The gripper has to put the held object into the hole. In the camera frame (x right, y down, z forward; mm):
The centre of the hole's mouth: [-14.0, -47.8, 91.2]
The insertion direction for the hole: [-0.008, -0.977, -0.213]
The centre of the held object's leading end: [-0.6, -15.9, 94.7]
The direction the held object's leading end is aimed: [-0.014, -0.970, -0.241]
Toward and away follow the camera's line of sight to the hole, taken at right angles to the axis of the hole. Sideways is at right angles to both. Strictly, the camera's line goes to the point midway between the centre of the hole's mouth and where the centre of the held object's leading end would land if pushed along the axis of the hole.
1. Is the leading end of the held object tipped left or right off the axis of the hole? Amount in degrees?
0°
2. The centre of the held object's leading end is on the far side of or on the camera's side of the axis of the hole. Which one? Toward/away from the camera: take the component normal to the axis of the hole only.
camera's side
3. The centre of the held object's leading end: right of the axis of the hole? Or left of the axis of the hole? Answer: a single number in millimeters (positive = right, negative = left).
13
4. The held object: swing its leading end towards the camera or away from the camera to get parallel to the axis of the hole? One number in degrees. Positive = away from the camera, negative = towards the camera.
2
